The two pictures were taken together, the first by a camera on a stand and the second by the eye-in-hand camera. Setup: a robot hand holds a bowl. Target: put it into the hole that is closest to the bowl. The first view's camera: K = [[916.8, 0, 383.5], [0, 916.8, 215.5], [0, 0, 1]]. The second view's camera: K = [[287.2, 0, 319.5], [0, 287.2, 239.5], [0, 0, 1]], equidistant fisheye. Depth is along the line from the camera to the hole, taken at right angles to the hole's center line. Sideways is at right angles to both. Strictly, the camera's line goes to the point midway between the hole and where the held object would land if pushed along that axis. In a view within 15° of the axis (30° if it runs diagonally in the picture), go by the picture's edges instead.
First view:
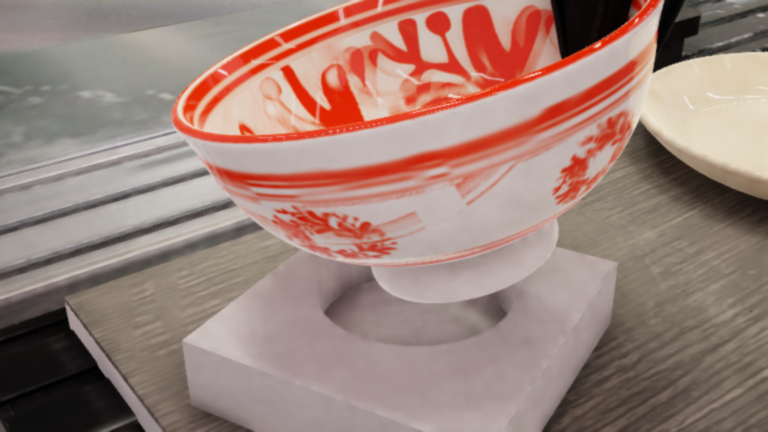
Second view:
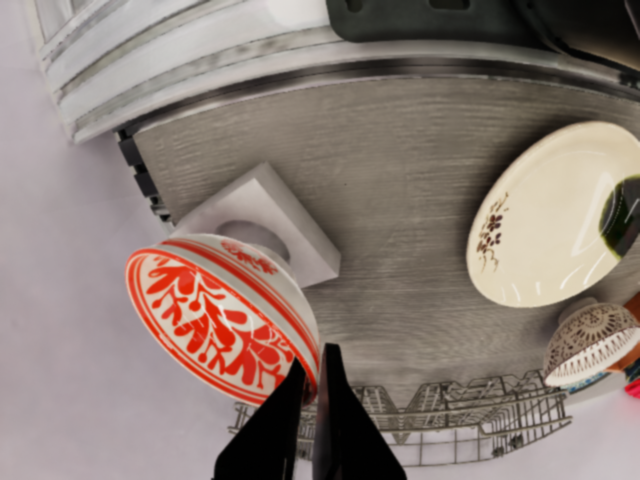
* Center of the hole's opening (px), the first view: [415, 287]
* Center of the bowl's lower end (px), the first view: [465, 253]
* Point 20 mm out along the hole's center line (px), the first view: [415, 221]
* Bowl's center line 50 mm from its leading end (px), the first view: [418, 74]
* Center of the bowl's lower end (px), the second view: [262, 275]
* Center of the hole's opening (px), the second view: [249, 252]
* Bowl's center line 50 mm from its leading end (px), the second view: [217, 333]
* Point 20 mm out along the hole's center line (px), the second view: [239, 276]
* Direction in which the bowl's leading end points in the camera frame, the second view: [0.34, -0.51, 0.79]
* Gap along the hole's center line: 11.3 mm
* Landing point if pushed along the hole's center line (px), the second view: [267, 262]
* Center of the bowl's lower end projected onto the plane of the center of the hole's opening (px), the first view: [464, 290]
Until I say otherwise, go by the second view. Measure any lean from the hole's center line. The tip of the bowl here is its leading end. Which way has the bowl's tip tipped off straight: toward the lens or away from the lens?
Away from the lens, by 3.1°.
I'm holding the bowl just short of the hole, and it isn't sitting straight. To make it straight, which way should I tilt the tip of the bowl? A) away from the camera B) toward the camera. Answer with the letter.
B
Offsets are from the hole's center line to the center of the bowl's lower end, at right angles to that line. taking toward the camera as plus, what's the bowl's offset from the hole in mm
-2.3 mm
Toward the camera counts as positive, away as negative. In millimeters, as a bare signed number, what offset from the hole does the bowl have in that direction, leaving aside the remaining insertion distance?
-2.3
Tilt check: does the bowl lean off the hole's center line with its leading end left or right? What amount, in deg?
Right, 14.3°
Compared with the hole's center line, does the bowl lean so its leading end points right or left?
Right
